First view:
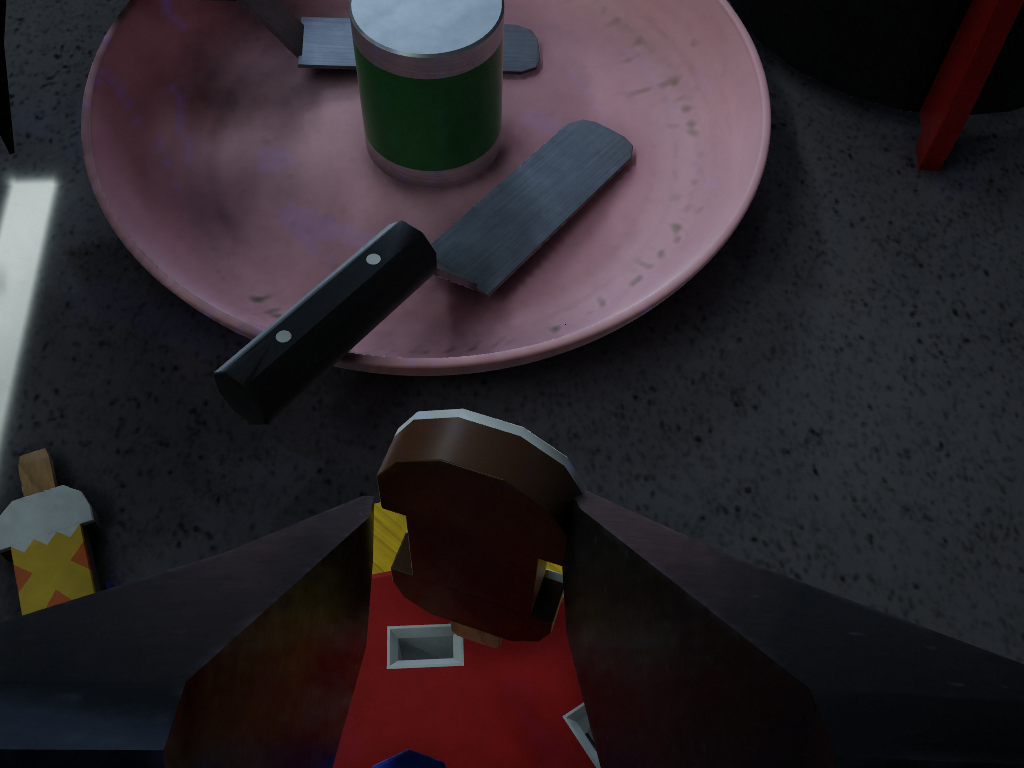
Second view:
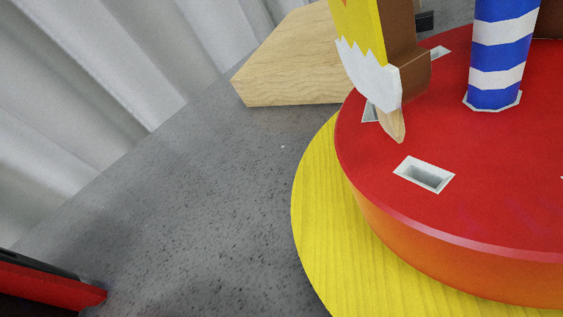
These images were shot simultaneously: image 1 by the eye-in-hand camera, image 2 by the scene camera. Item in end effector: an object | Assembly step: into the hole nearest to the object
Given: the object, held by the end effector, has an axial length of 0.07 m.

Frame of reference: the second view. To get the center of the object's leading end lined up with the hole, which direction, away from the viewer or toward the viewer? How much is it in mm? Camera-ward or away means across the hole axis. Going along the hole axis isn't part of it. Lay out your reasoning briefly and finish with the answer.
The second view: lower end at [393, 136], hole at [422, 173]
The first view: lower end at [477, 638], hole at [425, 645]
Let g be the gap along the axis, d the offset away from the second view's camera, and s the offset to the right in the second view
s ≈ -6.0 mm
In the second view it looks 11.5 mm out along the axis: 0.6 g + 0.8 d + 0.05 s = 11.5
In the first view it looks -0.2 mm out along the axis: 0.32 g - 0.79 d - 0.52 s = -0.2
Solving: g = 9.1 mm, d = 7.9 mm
Answer: 7.9 mm toward
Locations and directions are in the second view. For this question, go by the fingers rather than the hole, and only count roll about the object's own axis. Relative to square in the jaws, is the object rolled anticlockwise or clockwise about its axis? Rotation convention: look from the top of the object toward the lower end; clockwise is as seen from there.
Clockwise
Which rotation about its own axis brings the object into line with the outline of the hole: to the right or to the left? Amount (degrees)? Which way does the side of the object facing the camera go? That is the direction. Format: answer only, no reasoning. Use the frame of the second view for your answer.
21° right
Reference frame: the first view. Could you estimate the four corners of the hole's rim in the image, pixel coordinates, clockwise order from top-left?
[393, 631], [457, 629], [457, 660], [392, 663]
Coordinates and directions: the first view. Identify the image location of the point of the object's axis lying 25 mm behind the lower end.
[478, 584]
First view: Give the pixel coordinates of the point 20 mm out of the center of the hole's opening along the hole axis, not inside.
[420, 607]
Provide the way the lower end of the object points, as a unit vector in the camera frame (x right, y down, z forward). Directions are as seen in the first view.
[-0.04, 0.54, 0.84]
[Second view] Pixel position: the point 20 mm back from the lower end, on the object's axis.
[381, 81]
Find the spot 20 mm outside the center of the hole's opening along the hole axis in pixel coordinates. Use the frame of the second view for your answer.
[417, 124]
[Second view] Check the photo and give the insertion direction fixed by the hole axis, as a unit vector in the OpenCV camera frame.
[0.43, 0.63, 0.64]
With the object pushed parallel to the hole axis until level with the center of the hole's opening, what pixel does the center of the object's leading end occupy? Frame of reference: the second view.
[397, 156]
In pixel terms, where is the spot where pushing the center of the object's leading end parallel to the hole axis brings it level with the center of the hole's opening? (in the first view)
[477, 655]
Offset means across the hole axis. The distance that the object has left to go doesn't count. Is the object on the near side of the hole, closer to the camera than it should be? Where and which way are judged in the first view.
Yes
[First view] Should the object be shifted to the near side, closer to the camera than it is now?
No
